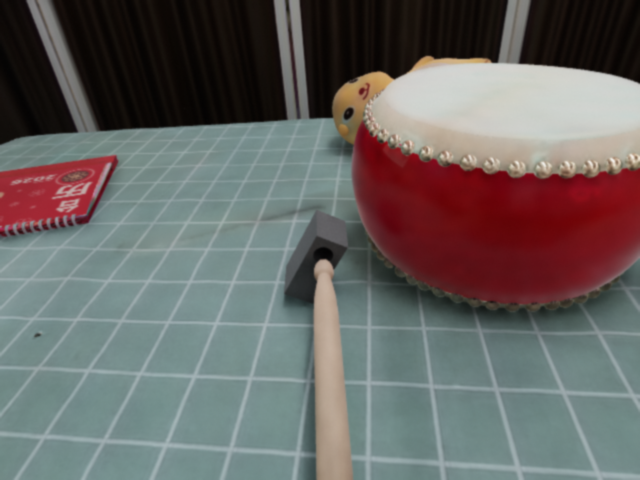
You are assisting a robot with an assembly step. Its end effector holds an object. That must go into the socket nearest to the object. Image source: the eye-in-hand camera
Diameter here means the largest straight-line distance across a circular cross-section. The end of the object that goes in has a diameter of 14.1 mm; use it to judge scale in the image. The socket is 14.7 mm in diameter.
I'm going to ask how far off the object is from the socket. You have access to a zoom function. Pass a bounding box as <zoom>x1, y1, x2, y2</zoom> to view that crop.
<zoom>290, 210, 390, 310</zoom>
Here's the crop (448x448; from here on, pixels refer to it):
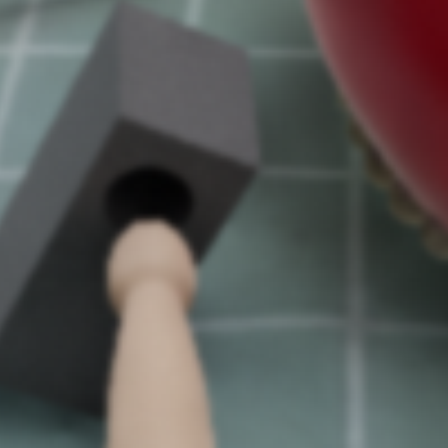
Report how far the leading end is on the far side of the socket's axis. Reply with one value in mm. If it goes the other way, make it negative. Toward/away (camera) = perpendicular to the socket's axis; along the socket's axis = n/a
4.9
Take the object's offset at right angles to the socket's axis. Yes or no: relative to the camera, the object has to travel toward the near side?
Yes
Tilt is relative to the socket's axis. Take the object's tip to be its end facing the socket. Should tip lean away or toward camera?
toward
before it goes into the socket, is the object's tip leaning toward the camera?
no
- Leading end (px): [149, 235]
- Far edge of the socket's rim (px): [149, 238]
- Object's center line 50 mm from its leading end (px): [160, 444]
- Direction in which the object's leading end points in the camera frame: [-0.03, -0.55, 0.83]
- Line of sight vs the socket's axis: 37 degrees
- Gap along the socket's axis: 2.2 mm
